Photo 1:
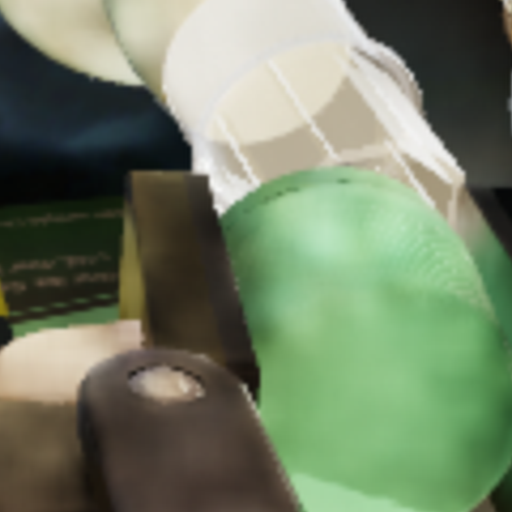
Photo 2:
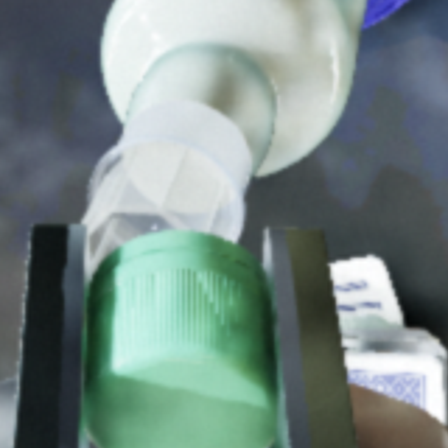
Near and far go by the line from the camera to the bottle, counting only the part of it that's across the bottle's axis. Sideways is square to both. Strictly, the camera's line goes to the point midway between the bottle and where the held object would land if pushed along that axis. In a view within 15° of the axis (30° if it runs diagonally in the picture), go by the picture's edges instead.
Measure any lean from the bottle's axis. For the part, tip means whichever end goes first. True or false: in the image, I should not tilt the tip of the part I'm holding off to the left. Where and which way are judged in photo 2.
True
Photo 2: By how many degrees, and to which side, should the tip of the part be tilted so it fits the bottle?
15° to the right
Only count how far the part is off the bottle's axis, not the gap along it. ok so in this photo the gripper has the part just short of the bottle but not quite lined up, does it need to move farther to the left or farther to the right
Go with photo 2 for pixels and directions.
farther to the left
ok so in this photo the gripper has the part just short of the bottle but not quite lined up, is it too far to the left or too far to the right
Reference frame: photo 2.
too far to the right
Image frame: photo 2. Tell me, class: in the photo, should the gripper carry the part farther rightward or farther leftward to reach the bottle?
It should carry it farther leftward.
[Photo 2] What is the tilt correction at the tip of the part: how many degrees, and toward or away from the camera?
5° away from the camera
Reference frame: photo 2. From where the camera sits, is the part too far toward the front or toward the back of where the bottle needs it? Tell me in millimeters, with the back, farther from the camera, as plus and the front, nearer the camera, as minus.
-2.6 mm
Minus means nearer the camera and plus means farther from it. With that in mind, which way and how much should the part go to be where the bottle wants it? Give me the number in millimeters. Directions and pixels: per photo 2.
+2.6 mm
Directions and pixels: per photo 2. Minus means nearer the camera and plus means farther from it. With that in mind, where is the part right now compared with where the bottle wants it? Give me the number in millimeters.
-2.6 mm
